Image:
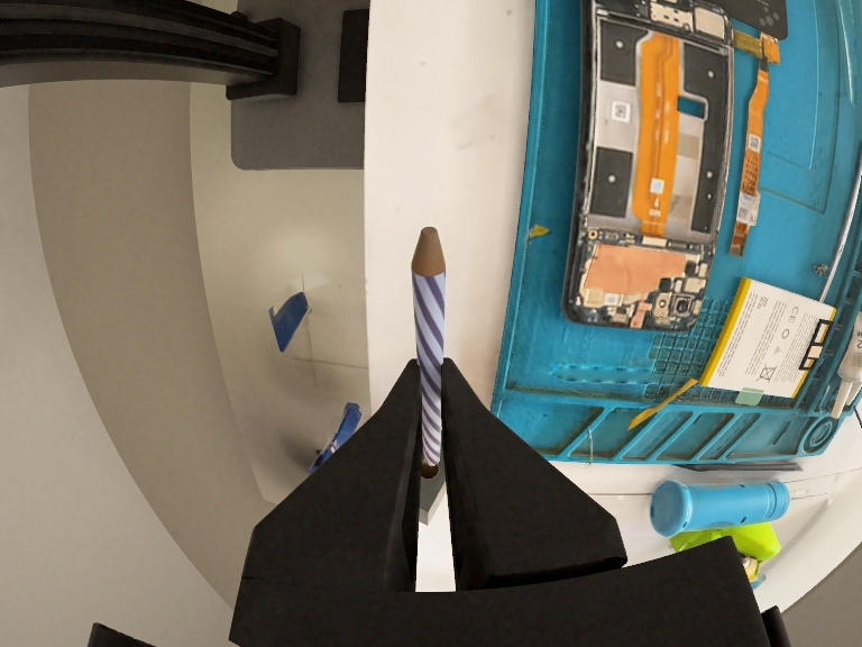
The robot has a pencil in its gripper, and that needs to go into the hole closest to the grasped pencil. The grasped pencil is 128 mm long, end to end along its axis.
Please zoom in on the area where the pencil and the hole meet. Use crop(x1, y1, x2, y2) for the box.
crop(370, 400, 490, 520)
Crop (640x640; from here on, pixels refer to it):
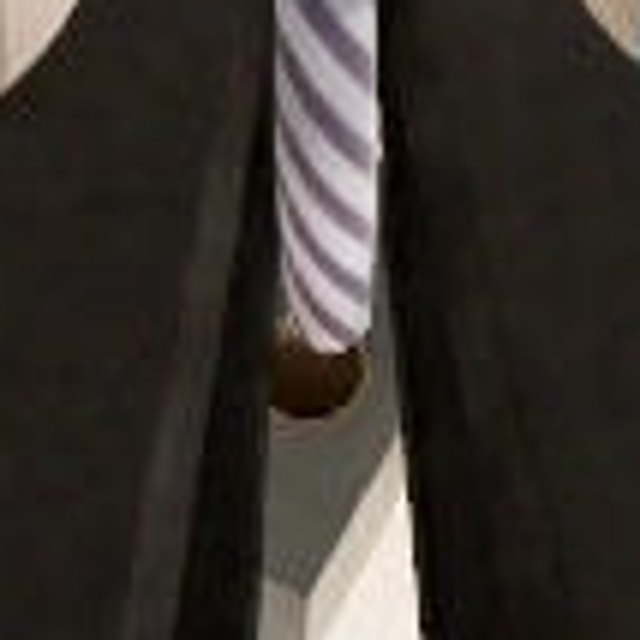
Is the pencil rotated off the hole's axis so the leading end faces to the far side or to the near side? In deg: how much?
near side, 1 degree
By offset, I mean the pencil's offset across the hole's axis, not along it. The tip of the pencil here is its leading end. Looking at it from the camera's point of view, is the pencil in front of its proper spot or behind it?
behind
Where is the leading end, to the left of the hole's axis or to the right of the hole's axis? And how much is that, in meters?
right, 0.002 m
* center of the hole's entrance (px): (308, 368)
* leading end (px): (328, 313)
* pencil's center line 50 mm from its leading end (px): (324, 66)
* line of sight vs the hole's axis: 17 degrees
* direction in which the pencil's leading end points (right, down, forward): [0.01, 0.64, 0.77]
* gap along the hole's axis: 0.005 m
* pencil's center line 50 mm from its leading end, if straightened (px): (339, 81)
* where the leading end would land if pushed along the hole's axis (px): (328, 328)
